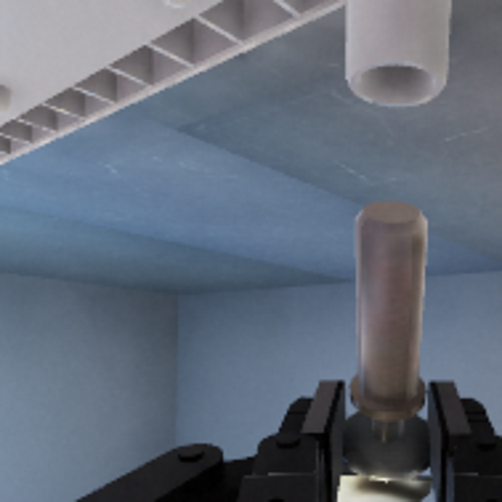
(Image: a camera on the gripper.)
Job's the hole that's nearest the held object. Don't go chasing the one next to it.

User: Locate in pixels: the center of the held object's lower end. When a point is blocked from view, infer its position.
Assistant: (391, 211)
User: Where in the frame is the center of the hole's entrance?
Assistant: (396, 85)
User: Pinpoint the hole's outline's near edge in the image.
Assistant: (396, 65)
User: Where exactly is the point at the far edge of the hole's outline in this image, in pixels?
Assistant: (395, 103)
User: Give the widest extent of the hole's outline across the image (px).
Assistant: 76
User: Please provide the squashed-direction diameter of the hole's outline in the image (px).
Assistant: 37
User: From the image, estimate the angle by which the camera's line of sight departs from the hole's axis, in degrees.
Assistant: 64.3
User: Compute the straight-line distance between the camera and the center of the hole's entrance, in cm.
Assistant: 12.8 cm
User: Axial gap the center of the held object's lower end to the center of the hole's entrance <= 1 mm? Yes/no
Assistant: no
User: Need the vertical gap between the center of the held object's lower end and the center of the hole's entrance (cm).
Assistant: 2.57
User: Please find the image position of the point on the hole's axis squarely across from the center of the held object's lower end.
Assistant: (392, 215)
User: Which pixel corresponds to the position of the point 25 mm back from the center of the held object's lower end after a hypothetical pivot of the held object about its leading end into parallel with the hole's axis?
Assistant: (387, 338)
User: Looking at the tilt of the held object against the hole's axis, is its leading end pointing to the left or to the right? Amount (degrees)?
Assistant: 0.5° right
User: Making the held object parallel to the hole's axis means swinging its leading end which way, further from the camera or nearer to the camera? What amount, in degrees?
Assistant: 36.8° further
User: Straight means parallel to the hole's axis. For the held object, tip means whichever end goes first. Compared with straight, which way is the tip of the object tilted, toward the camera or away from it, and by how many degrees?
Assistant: Toward the camera, 36.8°
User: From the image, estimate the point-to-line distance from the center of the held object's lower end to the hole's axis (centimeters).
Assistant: 0.29
